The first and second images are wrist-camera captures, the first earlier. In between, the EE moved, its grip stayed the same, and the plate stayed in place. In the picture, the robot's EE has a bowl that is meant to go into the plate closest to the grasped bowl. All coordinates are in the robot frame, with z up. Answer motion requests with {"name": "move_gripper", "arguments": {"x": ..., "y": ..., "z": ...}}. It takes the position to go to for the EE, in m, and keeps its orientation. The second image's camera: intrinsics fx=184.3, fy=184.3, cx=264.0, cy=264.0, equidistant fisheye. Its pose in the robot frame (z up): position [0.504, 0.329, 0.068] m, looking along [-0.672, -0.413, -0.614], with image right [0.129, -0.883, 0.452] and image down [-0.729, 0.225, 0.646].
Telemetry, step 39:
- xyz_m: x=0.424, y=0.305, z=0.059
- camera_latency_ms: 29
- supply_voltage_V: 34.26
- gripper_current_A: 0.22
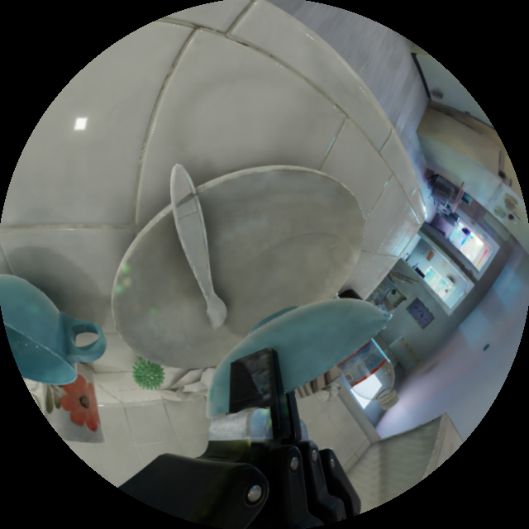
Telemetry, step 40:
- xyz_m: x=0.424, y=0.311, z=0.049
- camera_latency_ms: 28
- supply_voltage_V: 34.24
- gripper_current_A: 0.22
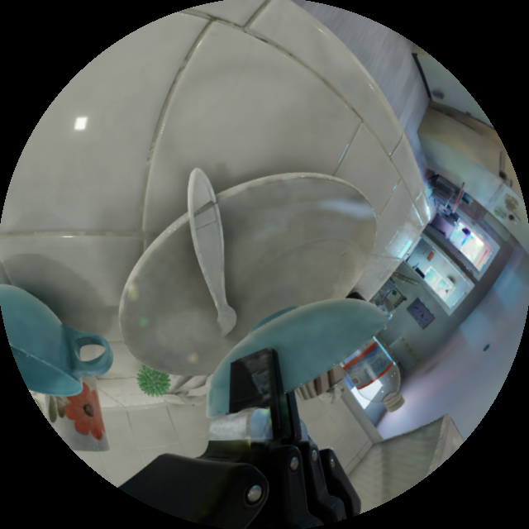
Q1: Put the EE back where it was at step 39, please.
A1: {"name": "move_gripper", "arguments": {"x": 0.424, "y": 0.305, "z": 0.059}}
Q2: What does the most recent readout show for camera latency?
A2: 28 ms
